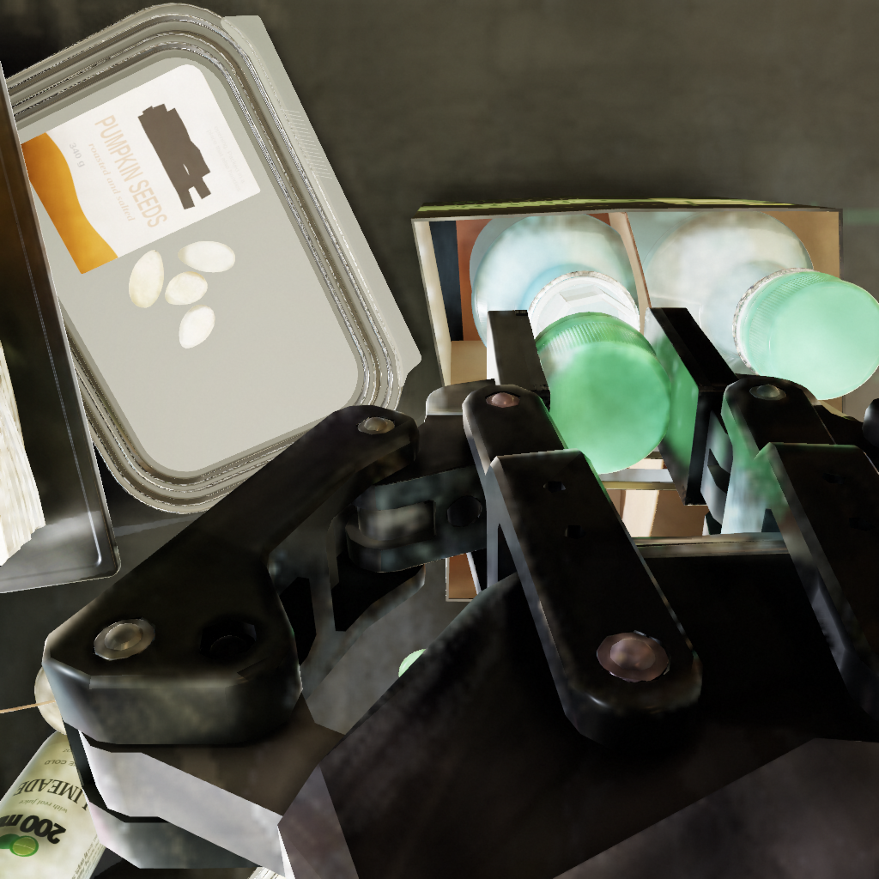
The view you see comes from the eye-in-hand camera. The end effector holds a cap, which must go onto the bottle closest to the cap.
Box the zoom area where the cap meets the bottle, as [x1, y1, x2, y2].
[440, 260, 700, 520]
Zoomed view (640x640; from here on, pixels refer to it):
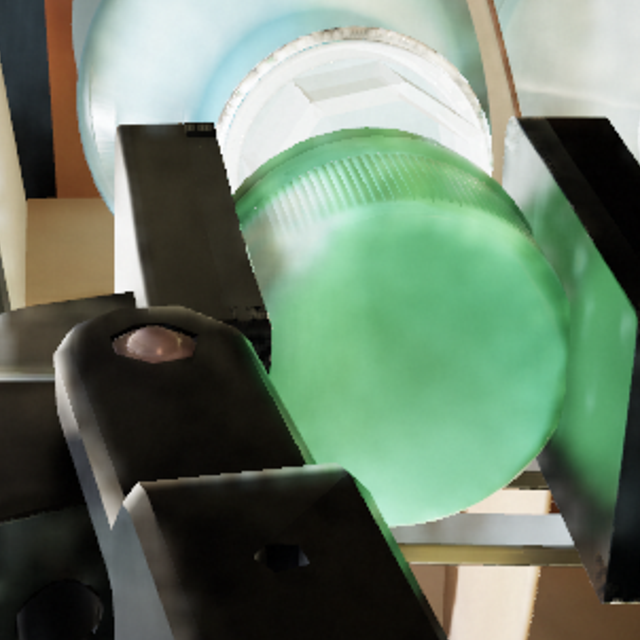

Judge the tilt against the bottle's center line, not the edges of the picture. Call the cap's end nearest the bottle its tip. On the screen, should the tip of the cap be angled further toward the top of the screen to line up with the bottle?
No

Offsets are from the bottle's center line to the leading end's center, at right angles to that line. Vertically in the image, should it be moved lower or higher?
Higher

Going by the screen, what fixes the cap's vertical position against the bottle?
Bring it higher

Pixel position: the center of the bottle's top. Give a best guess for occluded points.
(378, 204)

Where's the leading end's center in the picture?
(357, 280)

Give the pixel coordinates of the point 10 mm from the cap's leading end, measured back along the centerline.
(380, 327)

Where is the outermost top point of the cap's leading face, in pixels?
(369, 125)

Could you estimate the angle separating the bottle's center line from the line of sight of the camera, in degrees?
14

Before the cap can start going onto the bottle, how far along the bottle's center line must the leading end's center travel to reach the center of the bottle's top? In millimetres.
Unclear when looking along the axis: roughly 7 to 27 mm. A side view would settle it.

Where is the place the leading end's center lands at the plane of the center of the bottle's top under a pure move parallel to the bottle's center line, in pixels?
(328, 235)

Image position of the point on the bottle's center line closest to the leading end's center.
(413, 246)
